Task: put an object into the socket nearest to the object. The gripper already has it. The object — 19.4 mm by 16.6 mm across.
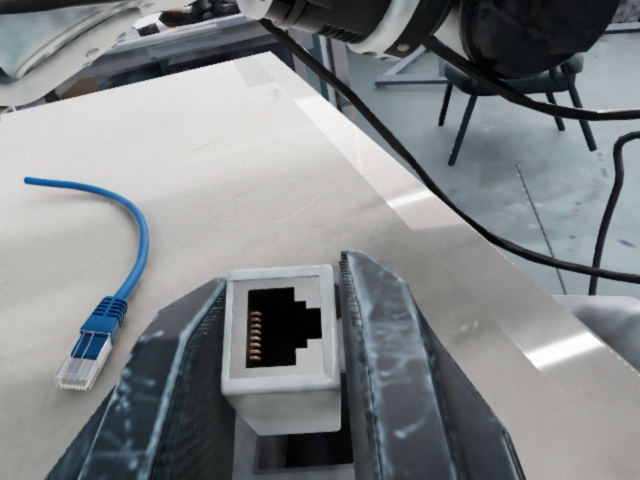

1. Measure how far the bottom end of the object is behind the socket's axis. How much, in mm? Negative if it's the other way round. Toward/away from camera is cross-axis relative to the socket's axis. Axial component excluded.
3
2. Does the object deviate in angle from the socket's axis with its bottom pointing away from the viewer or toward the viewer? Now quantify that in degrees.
Away, 26.7 deg
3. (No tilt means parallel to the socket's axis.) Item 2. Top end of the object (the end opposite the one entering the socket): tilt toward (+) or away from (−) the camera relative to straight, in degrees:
26.7°
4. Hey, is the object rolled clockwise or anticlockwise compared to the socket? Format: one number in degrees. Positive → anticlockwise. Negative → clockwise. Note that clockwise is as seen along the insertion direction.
1.9
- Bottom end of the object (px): (298, 384)
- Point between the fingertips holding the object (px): (287, 276)
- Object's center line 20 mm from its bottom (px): (289, 355)
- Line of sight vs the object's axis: 14.7 deg
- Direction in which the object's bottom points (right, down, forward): [0.04, 0.52, 0.86]
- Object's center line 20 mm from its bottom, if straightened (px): (277, 313)
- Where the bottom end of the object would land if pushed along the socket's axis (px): (304, 406)
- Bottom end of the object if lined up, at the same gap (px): (302, 395)
